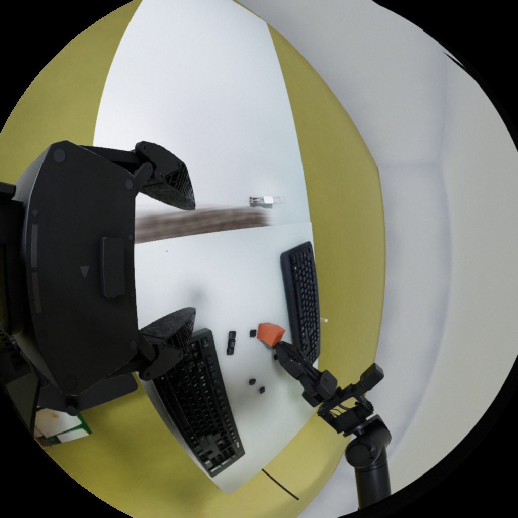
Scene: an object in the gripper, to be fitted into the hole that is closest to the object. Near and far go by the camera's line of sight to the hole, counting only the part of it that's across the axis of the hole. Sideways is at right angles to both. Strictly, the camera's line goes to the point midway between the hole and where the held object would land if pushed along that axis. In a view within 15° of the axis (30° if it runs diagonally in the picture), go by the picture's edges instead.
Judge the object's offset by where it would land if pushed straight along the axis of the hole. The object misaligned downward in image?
Yes
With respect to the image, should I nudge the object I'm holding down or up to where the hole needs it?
up
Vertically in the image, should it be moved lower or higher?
Higher
